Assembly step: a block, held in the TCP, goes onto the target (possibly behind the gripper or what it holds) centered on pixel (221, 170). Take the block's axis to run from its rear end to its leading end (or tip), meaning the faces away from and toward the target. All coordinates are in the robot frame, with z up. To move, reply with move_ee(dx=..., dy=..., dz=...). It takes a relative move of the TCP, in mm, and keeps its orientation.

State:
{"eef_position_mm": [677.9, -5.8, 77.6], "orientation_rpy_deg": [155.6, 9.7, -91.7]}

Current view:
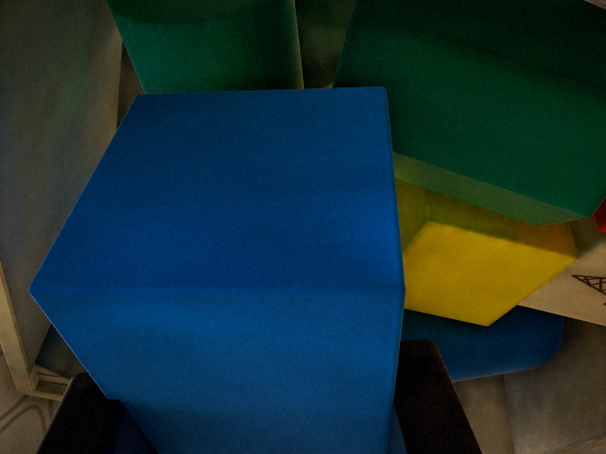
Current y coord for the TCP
-5.8
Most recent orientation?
[155.6, 9.7, -91.7]
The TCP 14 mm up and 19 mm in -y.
move_ee(dx=0.0, dy=-19.0, dz=14.0)
